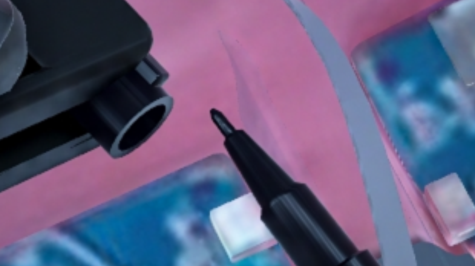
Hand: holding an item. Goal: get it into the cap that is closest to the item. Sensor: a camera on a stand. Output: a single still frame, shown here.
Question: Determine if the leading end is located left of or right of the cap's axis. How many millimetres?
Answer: 8.1 mm right
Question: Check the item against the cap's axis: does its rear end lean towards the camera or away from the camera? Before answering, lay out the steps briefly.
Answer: If it were straight, the item would be seen about 72° from end-on
It's seen about 82° from end-on
Its rear end leans 82 - 72 = 10° away from the camera, so its leading end points towards the camera
So: Away
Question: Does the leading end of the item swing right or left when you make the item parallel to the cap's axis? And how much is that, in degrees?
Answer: 6° left
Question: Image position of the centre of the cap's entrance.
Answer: [141, 127]
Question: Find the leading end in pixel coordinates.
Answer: [211, 109]
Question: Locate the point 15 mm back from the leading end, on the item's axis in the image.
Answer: [283, 201]
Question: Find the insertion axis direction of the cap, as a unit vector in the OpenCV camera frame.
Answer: [-0.66, -0.70, 0.27]
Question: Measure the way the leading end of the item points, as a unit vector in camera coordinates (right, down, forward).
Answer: [-0.61, -0.79, 0.10]
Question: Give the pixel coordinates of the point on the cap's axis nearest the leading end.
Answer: [162, 149]
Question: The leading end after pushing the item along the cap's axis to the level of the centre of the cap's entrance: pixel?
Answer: [190, 87]
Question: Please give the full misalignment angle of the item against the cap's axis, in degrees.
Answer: 12
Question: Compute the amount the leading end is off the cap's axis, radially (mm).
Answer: 8.3
